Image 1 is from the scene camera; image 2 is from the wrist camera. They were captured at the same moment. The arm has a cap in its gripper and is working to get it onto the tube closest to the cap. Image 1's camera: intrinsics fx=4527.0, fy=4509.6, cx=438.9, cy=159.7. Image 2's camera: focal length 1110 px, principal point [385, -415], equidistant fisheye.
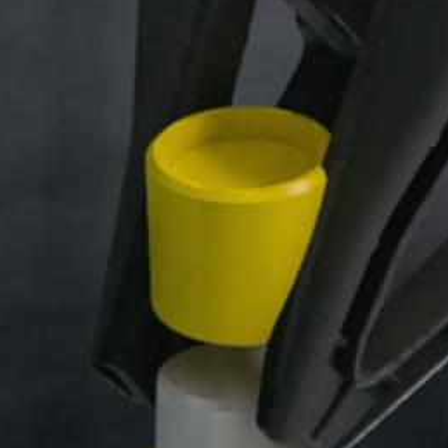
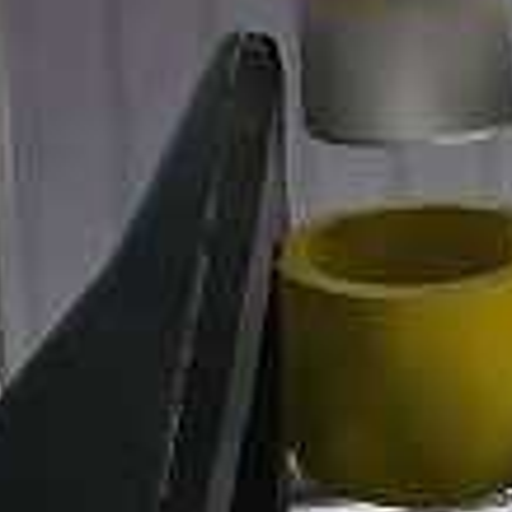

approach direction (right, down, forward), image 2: [-0.05, -0.95, 0.32]
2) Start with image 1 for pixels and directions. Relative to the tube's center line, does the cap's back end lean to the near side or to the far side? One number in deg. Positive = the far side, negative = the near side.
-5
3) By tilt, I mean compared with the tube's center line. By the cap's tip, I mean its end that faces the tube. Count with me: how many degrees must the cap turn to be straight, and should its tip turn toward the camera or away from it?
5 degrees, toward the camera.
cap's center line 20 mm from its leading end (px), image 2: [428, 424]
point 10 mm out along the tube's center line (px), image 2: [416, 232]
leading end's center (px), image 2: [416, 242]
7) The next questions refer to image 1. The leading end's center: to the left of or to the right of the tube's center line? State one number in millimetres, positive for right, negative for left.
2
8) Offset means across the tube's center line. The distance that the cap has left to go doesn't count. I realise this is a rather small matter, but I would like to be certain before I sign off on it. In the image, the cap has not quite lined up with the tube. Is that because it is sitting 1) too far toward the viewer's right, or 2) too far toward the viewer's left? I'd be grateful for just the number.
1
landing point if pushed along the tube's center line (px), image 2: [411, 136]
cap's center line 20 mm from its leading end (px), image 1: [244, 165]
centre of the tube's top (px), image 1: [231, 371]
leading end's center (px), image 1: [247, 296]
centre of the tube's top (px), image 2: [410, 131]
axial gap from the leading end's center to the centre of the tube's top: 10 mm
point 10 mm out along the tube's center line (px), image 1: [233, 304]
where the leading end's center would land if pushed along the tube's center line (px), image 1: [245, 364]
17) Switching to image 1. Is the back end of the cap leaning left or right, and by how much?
Left, 3°
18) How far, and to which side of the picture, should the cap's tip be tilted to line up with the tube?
3° to the left
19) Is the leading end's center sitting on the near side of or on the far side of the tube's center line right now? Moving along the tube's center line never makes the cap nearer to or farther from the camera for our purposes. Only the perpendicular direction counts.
far side
